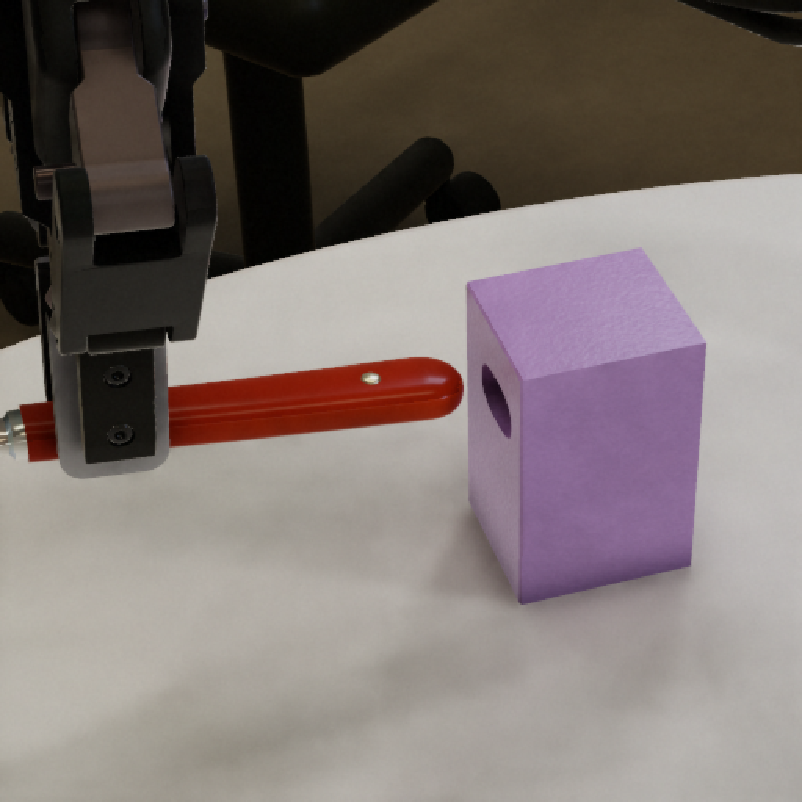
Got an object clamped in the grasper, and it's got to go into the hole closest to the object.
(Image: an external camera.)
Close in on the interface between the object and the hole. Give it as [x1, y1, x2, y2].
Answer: [200, 120, 680, 600]
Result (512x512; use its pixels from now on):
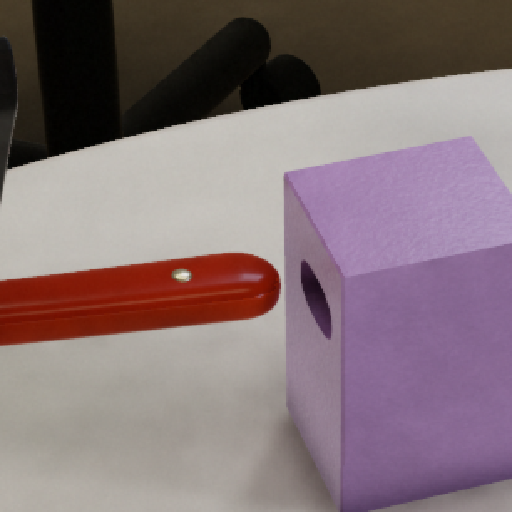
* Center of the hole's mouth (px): [316, 299]
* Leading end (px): [279, 280]
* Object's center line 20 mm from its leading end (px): [181, 294]
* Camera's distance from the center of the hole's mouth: 46.8 cm
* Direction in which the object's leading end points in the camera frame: [0.96, -0.14, 0.24]
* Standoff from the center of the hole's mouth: 7 mm
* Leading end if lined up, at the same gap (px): [282, 306]
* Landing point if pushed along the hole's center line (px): [313, 273]

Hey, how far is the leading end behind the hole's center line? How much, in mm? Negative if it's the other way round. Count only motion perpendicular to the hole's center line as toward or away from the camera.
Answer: -2

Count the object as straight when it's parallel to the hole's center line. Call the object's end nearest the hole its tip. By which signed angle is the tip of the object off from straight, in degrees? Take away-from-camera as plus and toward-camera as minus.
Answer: +2°

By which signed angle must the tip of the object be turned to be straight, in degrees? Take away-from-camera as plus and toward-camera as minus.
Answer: -2°

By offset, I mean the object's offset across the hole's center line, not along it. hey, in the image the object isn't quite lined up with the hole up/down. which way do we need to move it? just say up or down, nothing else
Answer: down

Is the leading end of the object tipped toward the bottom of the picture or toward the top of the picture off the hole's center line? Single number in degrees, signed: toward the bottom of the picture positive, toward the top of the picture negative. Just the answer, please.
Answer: 3

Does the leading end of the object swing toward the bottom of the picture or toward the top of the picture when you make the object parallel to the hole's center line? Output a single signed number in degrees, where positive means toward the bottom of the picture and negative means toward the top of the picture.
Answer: -3
